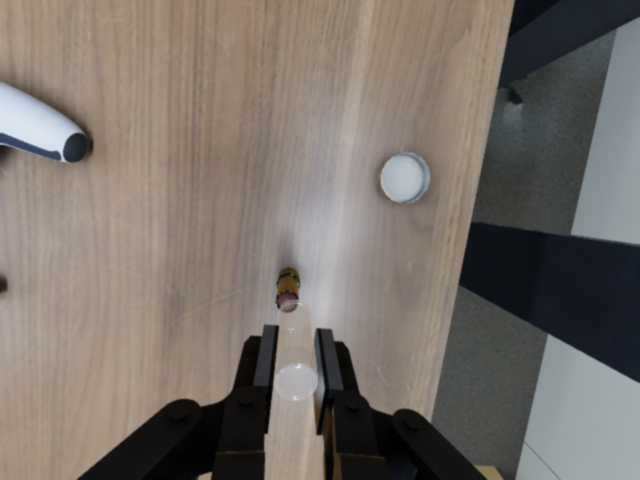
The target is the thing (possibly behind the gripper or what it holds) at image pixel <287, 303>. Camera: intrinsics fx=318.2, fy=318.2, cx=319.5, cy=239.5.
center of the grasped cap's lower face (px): (294, 314)
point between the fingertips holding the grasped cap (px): (295, 353)
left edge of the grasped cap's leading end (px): (277, 314)
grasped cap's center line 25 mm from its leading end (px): (295, 341)
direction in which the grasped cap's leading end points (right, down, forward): [-0.09, -0.28, 0.96]
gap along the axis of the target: 27 mm
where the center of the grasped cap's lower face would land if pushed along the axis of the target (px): (294, 299)
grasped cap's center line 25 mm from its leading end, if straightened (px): (294, 334)
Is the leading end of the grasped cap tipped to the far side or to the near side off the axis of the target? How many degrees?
8° to the near side
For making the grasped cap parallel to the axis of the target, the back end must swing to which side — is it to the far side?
no
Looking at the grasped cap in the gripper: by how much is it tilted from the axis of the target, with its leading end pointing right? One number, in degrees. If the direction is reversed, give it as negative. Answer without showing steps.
-1
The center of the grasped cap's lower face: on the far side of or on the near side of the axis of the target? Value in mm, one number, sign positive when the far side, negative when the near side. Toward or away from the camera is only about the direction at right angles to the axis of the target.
-3
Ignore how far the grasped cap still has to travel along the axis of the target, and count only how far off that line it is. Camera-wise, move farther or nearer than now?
Farther
